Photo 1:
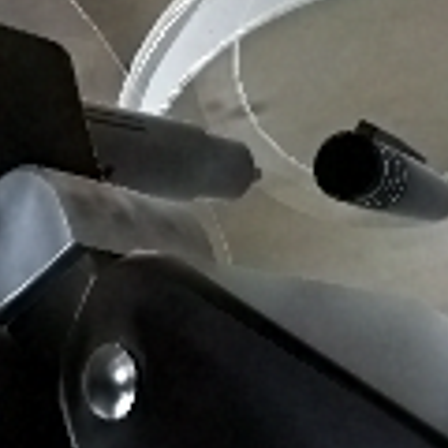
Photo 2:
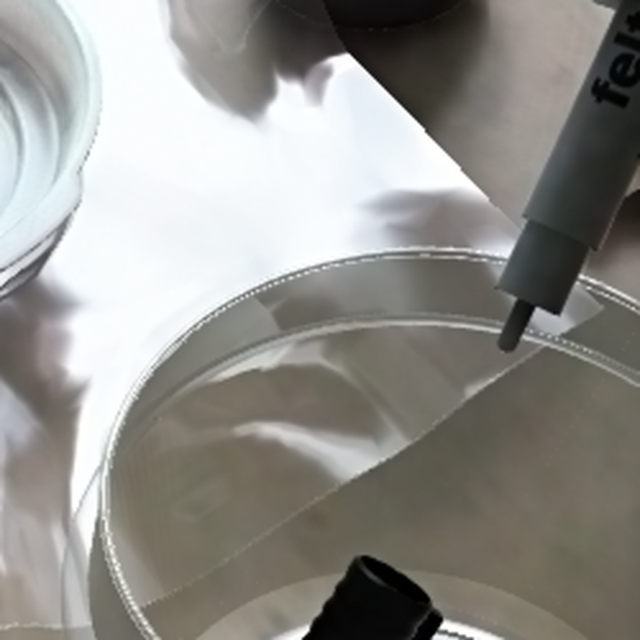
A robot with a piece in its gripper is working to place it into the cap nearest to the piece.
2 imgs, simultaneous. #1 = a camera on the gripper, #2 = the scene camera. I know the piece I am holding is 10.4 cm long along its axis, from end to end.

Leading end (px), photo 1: (259, 175)
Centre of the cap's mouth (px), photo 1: (346, 165)
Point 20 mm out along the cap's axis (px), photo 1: (296, 146)
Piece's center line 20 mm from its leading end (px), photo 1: (166, 159)
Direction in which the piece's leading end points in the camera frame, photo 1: [0.74, 0.15, 0.65]
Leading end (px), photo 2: (503, 352)
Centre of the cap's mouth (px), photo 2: (395, 579)
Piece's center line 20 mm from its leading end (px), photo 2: (569, 211)
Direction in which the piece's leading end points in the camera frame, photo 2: [-0.41, 0.90, 0.11]
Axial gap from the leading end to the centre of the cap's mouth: 34.2 mm
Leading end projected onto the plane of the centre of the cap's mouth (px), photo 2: (361, 566)
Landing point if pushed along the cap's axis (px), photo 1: (350, 204)
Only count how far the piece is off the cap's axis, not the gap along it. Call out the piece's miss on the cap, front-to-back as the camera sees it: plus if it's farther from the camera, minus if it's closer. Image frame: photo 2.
-4.8 mm
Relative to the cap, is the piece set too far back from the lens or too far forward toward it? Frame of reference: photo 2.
Too far forward toward the lens, 4.8 mm.
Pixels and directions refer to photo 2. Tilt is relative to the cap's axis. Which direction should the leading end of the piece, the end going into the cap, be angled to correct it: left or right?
left
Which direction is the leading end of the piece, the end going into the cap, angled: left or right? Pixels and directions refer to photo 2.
right
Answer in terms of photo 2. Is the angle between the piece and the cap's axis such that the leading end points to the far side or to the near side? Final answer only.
Near side
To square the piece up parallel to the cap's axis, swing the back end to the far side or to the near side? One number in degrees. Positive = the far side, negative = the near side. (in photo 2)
-7
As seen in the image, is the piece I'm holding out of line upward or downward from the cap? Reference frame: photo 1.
downward
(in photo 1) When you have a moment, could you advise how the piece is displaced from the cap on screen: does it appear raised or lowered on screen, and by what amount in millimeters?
Lowered, 6.0 mm
